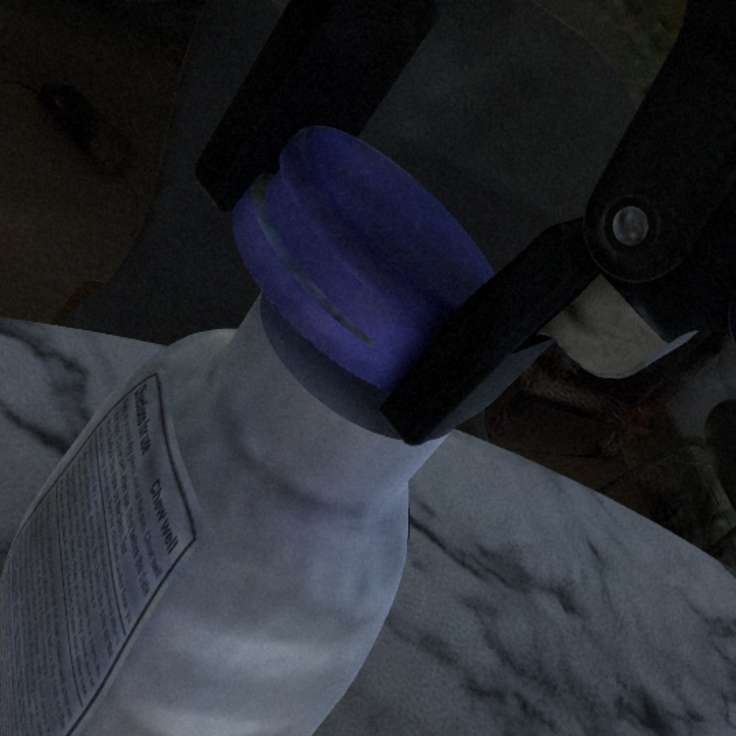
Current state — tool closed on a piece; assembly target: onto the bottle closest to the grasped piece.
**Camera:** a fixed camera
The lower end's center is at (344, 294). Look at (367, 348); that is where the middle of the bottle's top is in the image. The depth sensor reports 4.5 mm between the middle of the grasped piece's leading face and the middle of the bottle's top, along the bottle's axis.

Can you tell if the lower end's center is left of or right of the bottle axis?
Left
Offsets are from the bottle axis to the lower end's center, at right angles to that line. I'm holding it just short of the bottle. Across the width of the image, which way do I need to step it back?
To the right.
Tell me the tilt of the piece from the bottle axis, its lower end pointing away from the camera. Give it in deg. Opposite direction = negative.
-8.4
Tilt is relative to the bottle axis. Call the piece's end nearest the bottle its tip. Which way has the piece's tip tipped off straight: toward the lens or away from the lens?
Toward the lens, by 8.4°.
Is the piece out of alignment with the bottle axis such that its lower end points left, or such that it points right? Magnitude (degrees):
6.8° left
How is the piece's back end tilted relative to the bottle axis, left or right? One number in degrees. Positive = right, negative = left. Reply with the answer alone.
+6.8
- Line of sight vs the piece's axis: 67.6°
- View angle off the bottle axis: 57.5°
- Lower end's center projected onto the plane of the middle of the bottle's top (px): (329, 315)
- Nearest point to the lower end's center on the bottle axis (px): (383, 328)
